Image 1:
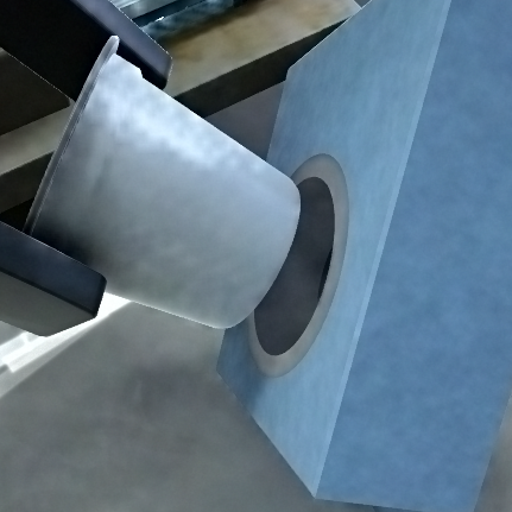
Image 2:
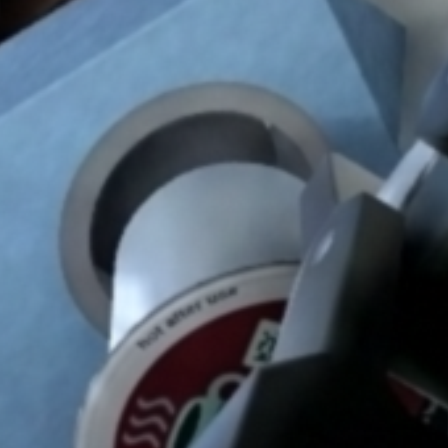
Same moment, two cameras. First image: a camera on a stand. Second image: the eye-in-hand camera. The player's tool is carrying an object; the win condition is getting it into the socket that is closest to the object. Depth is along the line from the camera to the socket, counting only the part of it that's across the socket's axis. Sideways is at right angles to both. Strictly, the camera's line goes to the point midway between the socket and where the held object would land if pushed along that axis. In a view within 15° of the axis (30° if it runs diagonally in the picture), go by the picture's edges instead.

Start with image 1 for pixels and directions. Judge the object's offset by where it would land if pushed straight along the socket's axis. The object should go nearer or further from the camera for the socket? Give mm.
Nearer, 3.2 mm.
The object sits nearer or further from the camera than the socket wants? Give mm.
Further, 3.2 mm.
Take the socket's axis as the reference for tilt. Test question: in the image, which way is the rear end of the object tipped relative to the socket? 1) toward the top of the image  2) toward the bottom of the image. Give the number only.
1
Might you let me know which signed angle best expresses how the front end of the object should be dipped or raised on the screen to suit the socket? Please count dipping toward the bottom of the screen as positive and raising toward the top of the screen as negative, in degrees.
-12°
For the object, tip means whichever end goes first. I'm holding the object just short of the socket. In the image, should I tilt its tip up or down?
Up
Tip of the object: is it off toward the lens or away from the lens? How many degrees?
Away from the lens, 3°
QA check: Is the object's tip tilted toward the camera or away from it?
The tip is tilted 3° away from the camera.
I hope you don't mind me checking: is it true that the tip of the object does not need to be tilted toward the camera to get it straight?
No
